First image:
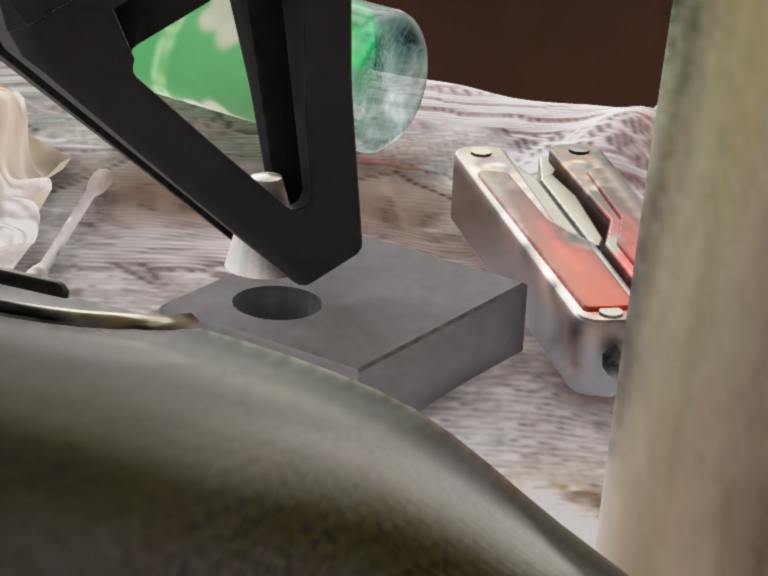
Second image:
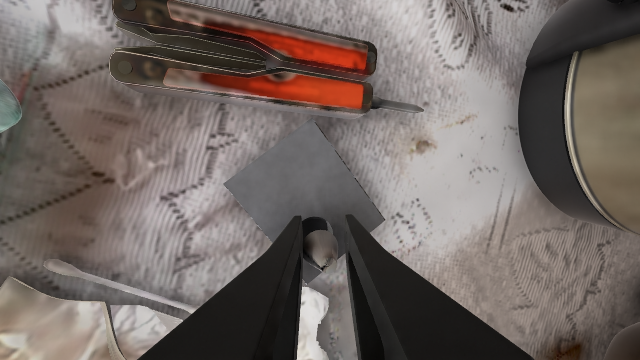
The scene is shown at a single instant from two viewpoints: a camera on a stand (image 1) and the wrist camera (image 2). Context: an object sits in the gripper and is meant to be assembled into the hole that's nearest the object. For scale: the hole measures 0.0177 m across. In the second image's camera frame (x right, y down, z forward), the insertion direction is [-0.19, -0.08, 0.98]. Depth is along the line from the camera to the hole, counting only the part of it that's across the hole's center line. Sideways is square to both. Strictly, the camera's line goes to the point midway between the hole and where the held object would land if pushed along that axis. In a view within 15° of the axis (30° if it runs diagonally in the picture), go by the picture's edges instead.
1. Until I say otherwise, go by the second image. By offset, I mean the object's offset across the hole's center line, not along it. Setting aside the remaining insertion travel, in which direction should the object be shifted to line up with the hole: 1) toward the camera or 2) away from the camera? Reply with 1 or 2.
1

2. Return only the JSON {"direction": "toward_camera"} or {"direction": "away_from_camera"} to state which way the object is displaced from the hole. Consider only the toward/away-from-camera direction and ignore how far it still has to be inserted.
{"direction": "away_from_camera"}

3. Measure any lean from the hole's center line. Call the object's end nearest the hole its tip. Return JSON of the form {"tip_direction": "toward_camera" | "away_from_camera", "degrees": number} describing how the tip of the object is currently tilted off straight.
{"tip_direction": "toward_camera", "degrees": 1.5}
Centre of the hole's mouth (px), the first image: [277, 302]
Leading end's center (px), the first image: [265, 265]
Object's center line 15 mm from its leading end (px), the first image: [265, 193]
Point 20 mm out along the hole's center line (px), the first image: [280, 206]
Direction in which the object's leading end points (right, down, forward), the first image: [-0.02, 0.93, 0.38]
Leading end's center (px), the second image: [319, 248]
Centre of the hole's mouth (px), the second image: [314, 235]
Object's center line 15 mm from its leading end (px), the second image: [327, 262]
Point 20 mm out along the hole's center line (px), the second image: [323, 250]
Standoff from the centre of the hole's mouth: 8 mm
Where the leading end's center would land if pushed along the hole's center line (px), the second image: [316, 242]
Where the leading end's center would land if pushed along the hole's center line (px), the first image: [264, 305]
